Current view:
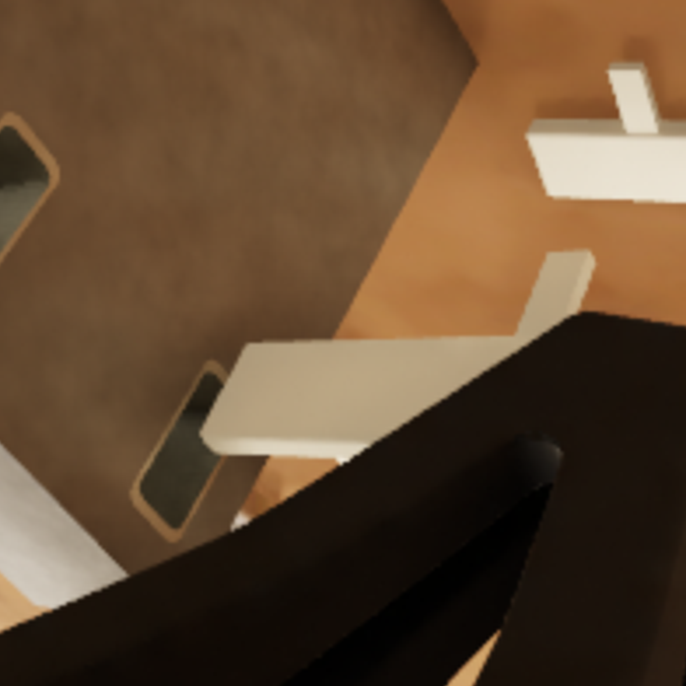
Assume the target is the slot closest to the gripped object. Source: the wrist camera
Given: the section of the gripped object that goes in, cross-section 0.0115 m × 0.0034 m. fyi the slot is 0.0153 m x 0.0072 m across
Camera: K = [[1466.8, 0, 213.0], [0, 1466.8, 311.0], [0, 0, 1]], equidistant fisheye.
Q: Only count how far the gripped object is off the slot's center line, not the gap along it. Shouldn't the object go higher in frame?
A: No
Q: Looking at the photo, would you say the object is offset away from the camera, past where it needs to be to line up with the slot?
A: Yes
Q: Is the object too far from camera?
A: Yes
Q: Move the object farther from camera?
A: No
